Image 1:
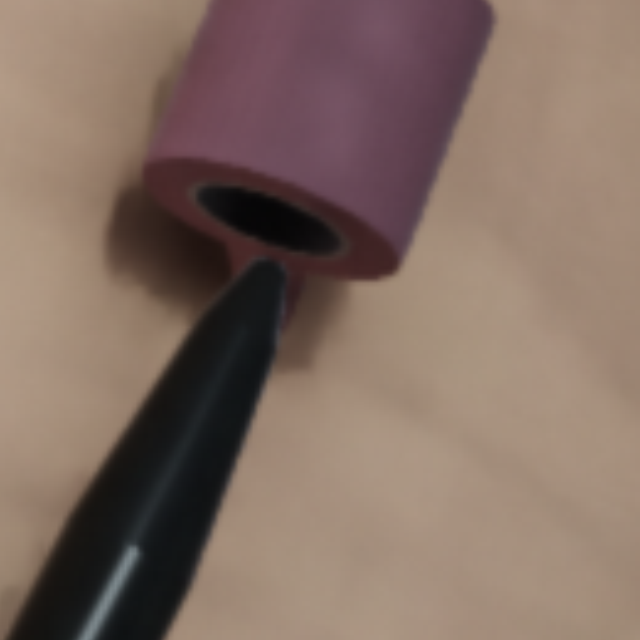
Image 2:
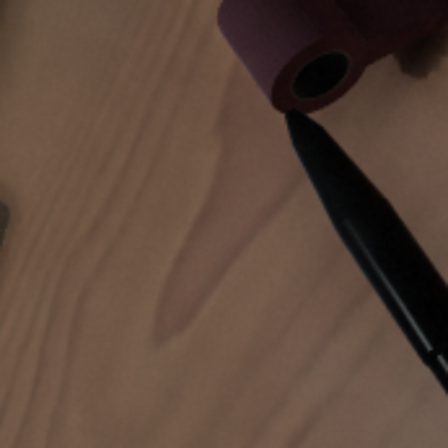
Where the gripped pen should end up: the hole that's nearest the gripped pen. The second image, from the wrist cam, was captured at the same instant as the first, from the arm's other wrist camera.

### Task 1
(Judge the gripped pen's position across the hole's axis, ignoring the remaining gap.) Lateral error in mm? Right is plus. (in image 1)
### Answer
1.2 mm
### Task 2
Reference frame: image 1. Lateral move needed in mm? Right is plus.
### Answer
-1.2 mm
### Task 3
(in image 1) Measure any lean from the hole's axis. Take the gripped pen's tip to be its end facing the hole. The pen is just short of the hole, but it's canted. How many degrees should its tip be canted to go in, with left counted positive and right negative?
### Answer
+4°
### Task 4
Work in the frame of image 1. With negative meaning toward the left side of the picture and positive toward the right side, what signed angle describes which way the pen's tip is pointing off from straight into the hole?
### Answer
+4°
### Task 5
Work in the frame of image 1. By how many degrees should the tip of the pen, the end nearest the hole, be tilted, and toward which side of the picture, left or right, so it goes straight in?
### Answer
4° to the left
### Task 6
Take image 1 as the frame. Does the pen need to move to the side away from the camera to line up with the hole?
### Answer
Yes
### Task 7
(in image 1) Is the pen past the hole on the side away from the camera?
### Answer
No
